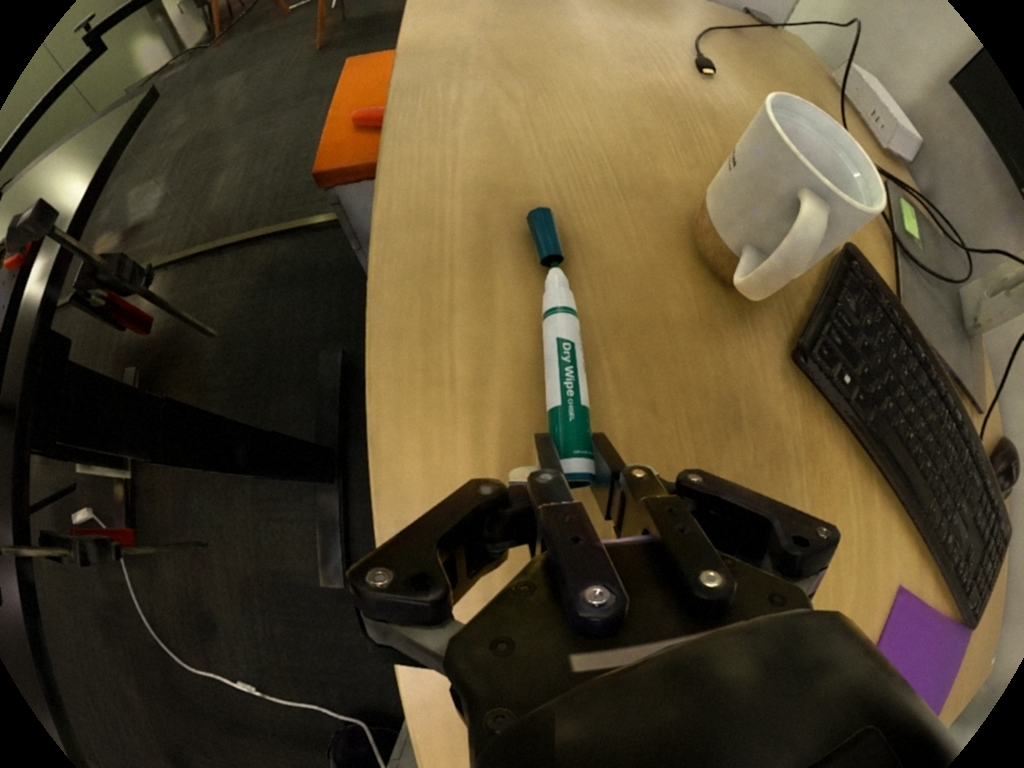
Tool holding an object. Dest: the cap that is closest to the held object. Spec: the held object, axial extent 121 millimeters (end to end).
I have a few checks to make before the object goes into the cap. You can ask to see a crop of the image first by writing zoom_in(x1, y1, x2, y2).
zoom_in(480, 210, 590, 320)
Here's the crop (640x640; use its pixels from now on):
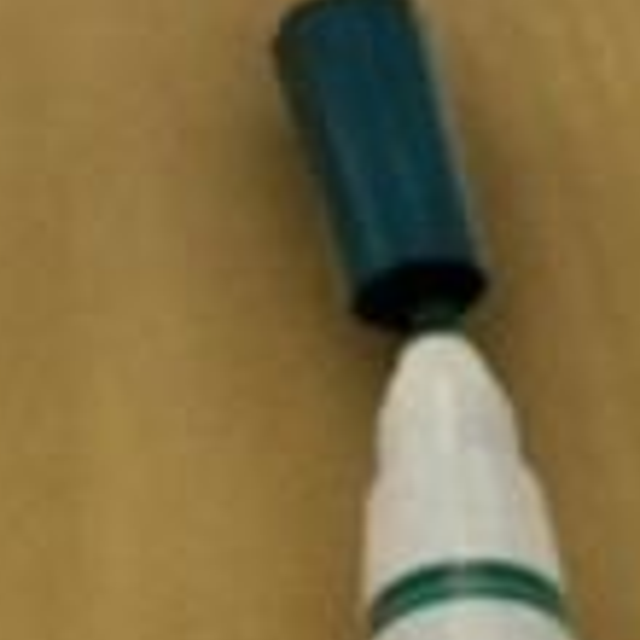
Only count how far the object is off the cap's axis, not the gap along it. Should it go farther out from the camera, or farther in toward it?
Farther out from the camera, 9.8 mm.
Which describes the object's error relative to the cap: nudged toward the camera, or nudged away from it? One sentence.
It's nudged toward the camera.
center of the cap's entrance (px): (419, 295)
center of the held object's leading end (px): (431, 306)
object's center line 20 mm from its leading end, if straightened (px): (479, 489)
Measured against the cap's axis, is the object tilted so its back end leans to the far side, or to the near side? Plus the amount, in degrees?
13 degrees to the near side
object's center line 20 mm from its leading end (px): (448, 467)
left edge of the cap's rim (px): (356, 310)
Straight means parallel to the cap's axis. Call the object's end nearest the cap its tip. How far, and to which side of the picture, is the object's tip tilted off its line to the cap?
6° to the right
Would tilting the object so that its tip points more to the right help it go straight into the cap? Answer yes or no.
no
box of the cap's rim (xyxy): [355, 259, 482, 329]
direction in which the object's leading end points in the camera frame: [-0.01, -0.90, 0.45]
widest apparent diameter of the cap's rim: 129 px
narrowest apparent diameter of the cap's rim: 65 px
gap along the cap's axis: 7.4 mm
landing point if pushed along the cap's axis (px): (414, 243)
